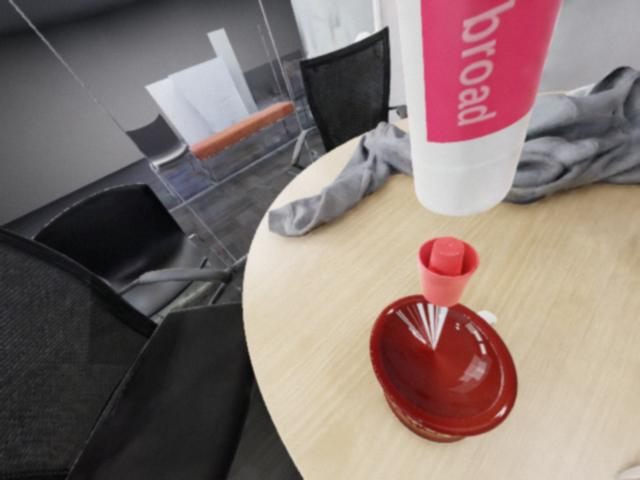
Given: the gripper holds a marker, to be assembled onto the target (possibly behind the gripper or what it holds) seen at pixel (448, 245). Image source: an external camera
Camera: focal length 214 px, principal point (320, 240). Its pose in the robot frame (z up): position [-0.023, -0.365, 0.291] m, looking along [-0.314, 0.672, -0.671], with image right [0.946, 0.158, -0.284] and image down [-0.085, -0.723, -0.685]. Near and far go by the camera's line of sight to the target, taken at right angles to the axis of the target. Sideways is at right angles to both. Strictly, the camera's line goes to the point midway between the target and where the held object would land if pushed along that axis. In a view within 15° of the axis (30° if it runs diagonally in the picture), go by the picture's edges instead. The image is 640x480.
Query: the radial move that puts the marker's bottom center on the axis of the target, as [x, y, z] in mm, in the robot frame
[2.3, 6.6, 0.0]
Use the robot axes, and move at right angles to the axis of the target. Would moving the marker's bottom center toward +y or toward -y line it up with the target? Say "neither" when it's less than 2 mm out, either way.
+y
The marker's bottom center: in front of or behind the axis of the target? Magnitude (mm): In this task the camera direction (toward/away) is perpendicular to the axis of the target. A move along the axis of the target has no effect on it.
7.0 mm in front
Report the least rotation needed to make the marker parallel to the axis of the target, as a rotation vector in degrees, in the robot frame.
[-6, 6, 0]
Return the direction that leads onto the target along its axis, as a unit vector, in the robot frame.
[0.00, 0.00, -1.00]
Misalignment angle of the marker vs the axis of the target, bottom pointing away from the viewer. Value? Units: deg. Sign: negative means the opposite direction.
7.5
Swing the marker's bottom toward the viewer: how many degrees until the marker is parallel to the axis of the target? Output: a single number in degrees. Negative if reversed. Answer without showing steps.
7.5
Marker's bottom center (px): (458, 188)
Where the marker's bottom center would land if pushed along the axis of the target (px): (445, 261)
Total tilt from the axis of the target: 8.4 degrees
